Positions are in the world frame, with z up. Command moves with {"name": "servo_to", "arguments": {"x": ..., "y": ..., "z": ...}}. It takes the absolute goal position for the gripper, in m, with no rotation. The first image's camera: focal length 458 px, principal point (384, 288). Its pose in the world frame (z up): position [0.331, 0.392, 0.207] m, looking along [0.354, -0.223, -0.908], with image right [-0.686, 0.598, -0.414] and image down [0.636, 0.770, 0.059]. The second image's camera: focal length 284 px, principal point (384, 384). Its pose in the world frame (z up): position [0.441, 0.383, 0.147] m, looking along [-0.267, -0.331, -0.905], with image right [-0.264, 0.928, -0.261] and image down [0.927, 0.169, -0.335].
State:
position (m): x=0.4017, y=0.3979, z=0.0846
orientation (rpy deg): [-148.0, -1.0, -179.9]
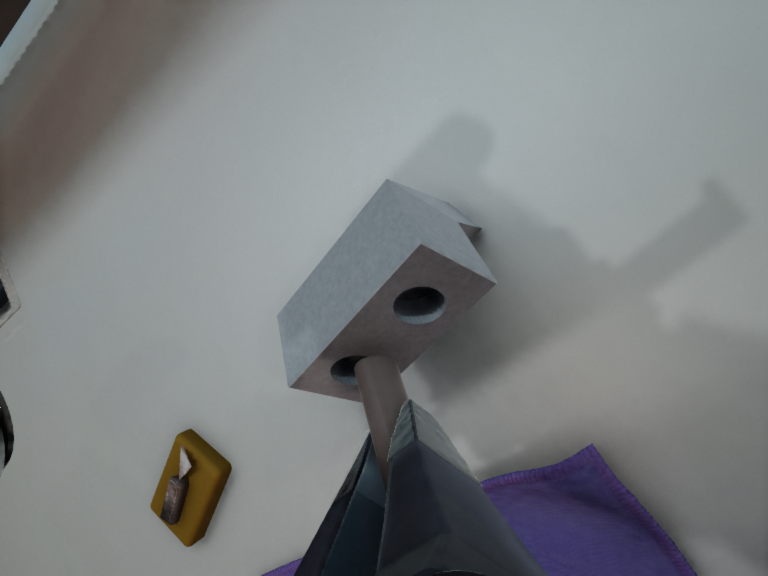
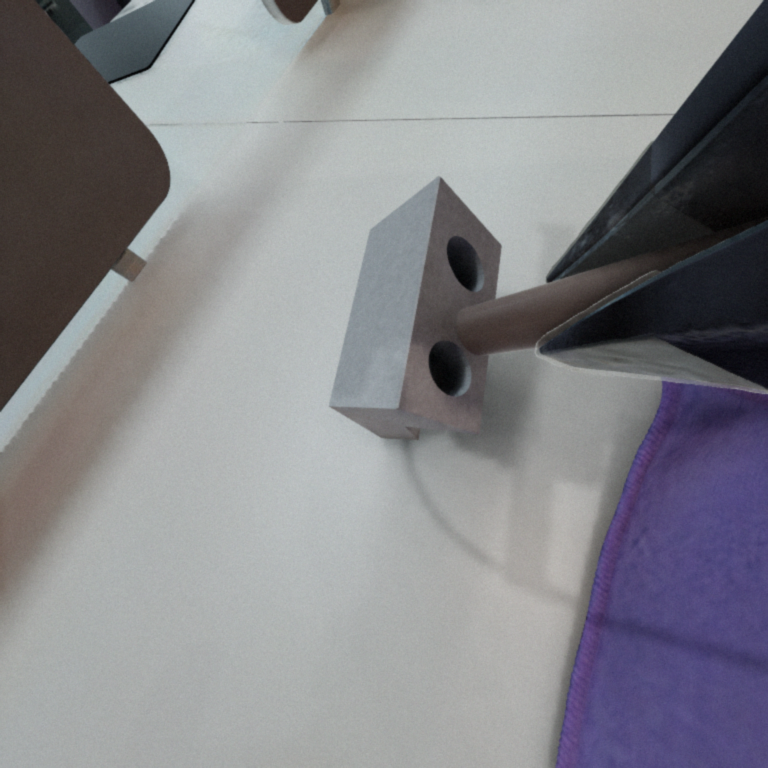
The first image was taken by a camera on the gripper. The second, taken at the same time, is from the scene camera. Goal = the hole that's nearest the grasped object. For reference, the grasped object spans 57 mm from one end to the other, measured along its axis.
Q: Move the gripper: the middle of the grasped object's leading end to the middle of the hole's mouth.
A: {"name": "servo_to", "arguments": {"x": 0.4111, "y": 0.3938, "z": 0.0799}}
